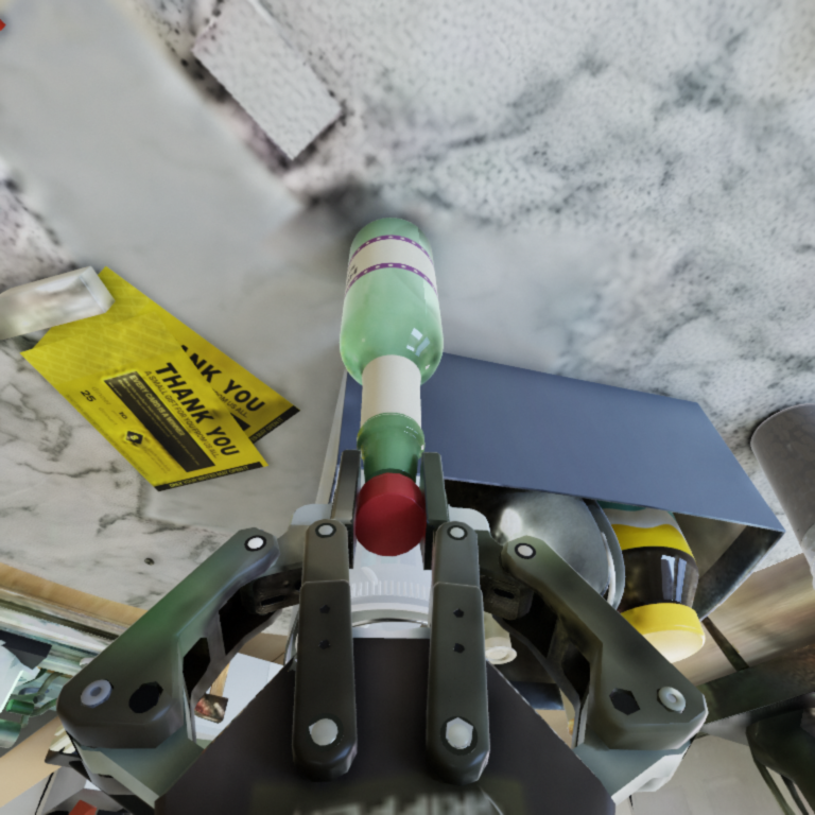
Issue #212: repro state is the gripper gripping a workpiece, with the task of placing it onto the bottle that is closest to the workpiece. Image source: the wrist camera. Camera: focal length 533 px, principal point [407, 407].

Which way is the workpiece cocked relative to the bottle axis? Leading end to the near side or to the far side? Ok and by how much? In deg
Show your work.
If it were straight, the workpiece would be seen about 53° from end-on
It's seen about 30° from end-on
Its tail end leans 53 - 30 = 23° to the near side, so its leading end points to the far side
Final answer: far side, 23°
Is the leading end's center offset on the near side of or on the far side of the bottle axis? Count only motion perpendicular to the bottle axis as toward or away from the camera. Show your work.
Leading end at [389, 502], bottle at [390, 485]
Gap along the axis ≈ 6.2 mm
Pushed straight on, it lands at [389, 488]
Its miss has a component of 3.6 px to the far side
Scale that way ≈ 1.82 px/mm
Offset = 3.6 / 1.82 = 2.0 mm
Final answer: far side
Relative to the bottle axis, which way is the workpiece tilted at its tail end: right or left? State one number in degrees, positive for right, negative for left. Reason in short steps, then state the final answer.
Leading end at [389, 502]
10 mm back along its center line: [390, 518]
If it were straight, that would be at [389, 527]
The difference has a component of 0.2 px right
At about 3.06 px/mm, that's 0.2 / 3.06 = 0.1 mm
Its tail end leans asin(0.1 / 10) = 1° that way, so its leading end points left
Final answer: 1
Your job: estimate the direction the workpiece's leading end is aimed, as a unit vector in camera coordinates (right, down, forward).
[-0.04, -0.33, 0.94]
